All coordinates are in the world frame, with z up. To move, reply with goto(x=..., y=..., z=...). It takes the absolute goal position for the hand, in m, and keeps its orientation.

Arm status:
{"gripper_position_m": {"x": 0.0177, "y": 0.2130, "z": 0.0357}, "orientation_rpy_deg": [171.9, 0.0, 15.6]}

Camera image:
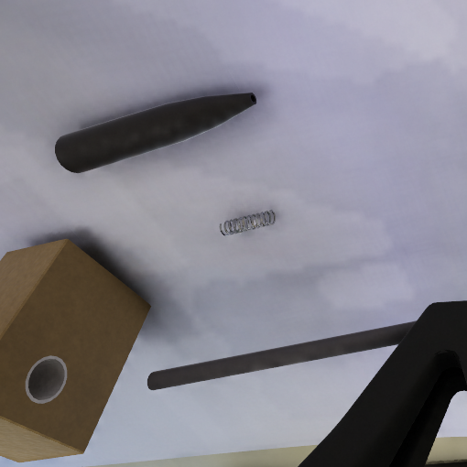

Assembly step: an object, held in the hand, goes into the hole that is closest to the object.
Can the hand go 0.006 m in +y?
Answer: goto(x=0.0177, y=0.2190, z=0.0357)
